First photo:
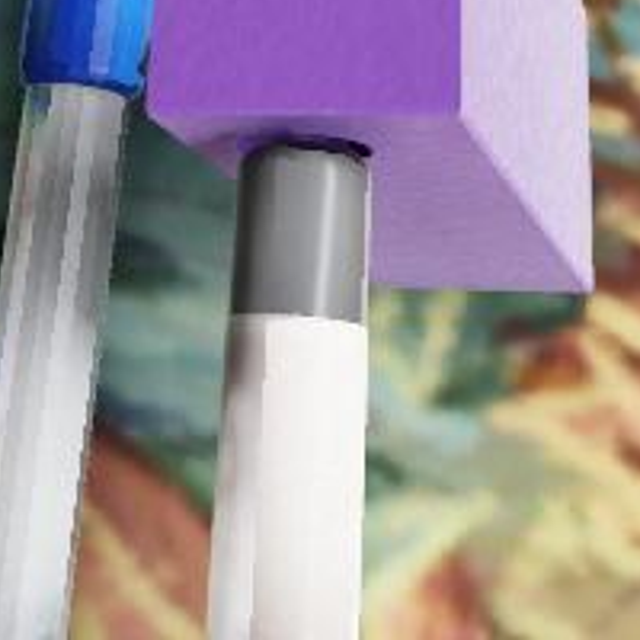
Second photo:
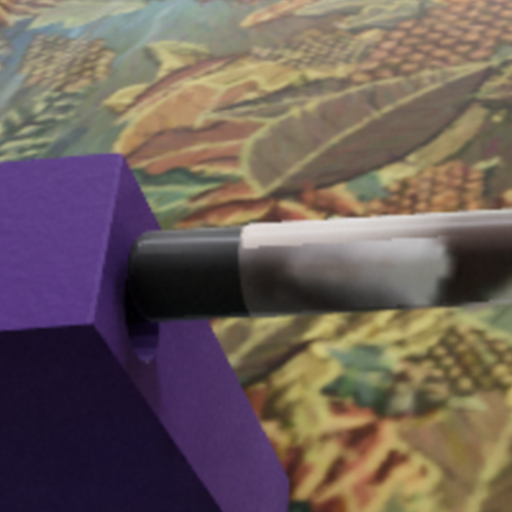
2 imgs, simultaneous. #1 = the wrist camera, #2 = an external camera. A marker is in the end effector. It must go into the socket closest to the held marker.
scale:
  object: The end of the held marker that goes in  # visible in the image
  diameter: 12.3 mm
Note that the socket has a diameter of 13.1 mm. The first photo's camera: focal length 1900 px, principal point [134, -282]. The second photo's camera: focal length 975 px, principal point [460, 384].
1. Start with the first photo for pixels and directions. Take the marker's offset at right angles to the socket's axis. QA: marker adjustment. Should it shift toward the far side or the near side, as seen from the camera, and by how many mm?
Far side, 6 mm

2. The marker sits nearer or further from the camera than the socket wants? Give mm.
Nearer, 6 mm.

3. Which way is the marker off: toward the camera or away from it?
Toward the camera, 6 mm.
